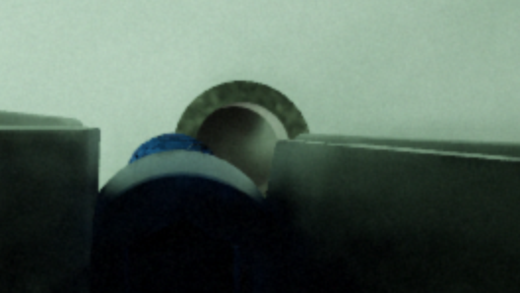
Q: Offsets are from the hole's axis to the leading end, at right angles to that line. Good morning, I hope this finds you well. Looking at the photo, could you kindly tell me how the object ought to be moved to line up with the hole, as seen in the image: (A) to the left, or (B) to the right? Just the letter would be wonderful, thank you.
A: B
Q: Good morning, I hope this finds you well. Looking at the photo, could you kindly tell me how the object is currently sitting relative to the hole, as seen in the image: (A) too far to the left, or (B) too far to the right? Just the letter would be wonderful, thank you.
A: A
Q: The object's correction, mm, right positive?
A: 6.5 mm
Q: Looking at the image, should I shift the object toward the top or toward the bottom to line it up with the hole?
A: Shift it toward the top of the image.
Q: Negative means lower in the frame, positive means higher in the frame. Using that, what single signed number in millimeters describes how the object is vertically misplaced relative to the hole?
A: -2.6 mm
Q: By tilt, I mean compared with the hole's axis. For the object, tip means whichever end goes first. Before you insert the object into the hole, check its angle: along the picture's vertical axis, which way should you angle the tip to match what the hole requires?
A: Down
